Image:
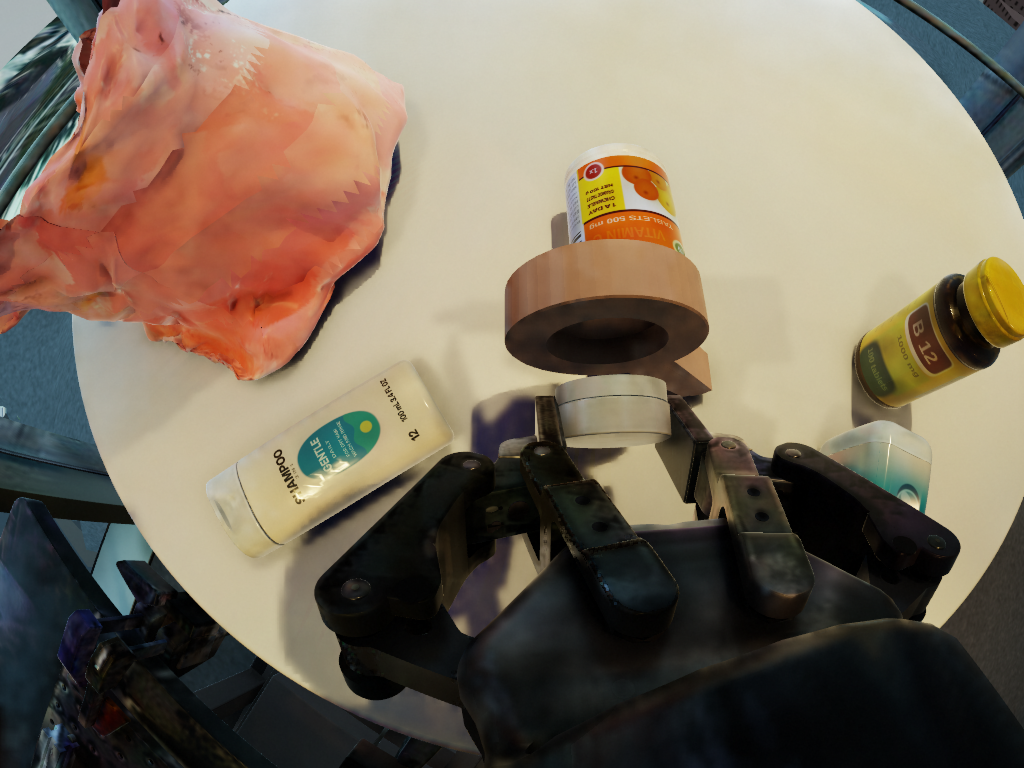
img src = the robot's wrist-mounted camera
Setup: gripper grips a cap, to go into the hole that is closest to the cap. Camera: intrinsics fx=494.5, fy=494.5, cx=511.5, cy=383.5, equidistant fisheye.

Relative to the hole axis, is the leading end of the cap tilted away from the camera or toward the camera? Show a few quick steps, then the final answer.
Leading end at (610, 389)
10 mm back along its center line: (612, 418)
If it were straight, that would be at (612, 417)
The difference has a component of 0.4 px away from the camera
At about 0.67 px/mm, that's 0.4 / 0.67 = 0.6 mm
Its tail end leans asin(0.6 / 10) = 3° that way, so its leading end points toward the camera
Final answer: Toward
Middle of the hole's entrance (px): (607, 343)
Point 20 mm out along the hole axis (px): (611, 399)
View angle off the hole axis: 68°
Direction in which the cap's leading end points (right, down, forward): [-0.01, -0.97, 0.24]
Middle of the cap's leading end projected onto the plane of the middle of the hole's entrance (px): (607, 343)
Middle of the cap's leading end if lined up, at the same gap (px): (610, 388)
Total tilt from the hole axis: 3°
